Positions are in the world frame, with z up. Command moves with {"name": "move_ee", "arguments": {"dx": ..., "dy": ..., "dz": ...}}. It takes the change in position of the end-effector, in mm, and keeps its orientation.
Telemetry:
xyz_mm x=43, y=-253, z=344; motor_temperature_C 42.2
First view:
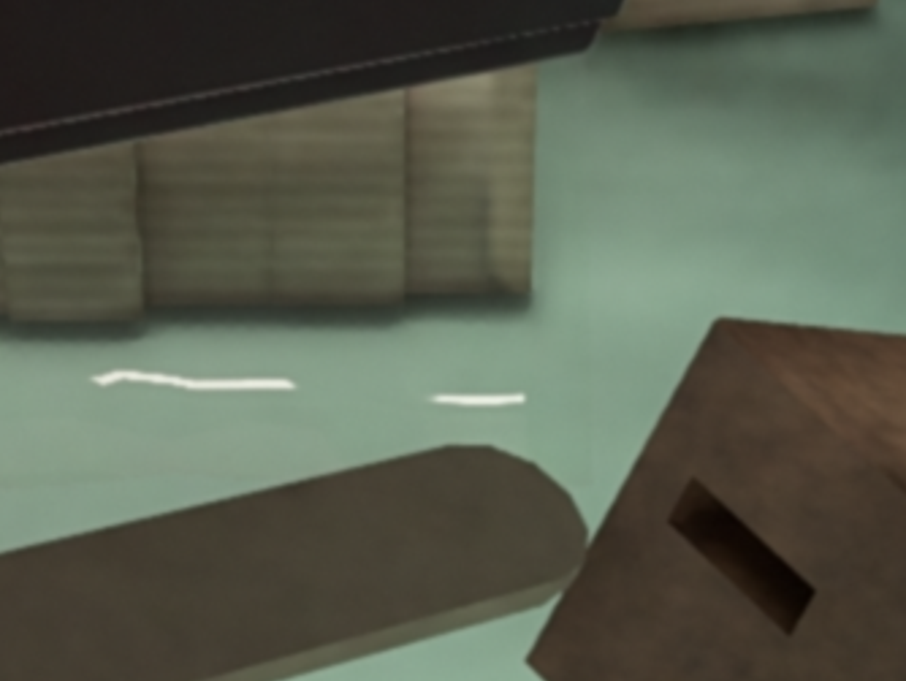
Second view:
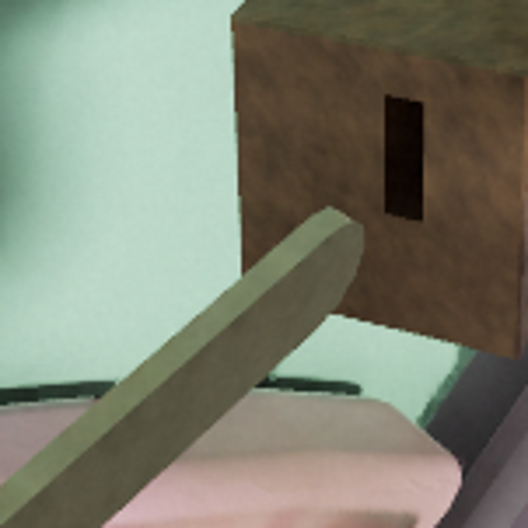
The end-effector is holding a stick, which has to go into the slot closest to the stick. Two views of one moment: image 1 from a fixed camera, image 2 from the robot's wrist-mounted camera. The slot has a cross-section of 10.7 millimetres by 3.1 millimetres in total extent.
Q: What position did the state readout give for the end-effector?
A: x=43, y=-253, z=344
